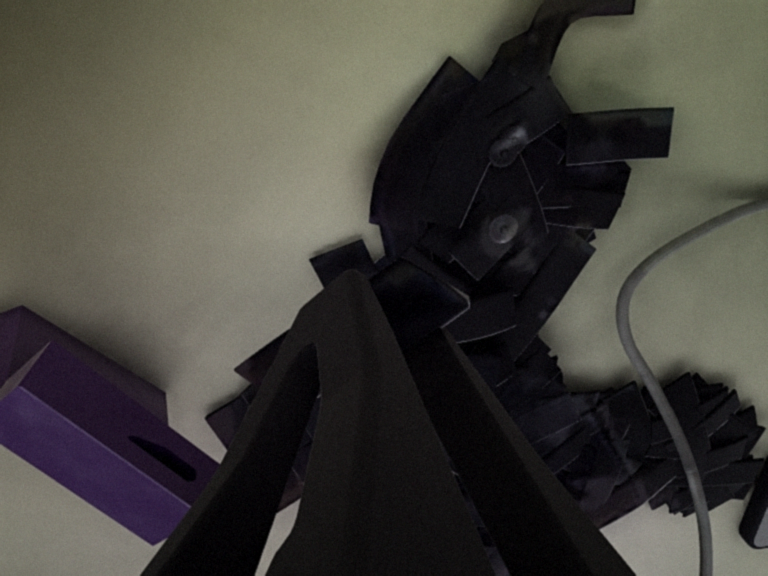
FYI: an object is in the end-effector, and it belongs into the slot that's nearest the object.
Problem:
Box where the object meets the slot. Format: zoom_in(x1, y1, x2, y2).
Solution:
zoom_in(90, 126, 540, 576)
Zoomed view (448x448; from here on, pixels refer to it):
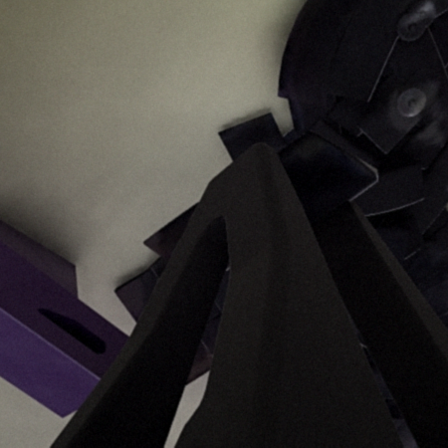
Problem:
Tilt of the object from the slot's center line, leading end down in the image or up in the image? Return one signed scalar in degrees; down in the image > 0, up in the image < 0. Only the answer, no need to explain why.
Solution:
-1.6
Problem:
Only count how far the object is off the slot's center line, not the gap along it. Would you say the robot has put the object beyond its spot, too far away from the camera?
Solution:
Yes
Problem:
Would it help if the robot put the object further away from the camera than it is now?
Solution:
No
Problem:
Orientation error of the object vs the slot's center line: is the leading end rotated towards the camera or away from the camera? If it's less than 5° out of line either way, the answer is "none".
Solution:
none
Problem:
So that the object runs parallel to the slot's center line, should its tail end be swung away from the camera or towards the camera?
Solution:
Away
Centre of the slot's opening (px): [73, 327]
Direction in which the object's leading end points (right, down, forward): [-0.70, 0.44, 0.56]
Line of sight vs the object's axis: 44.7°
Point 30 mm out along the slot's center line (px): [160, 270]
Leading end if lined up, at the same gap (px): [164, 268]
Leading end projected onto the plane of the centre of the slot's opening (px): [82, 322]
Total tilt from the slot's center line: 3.7°
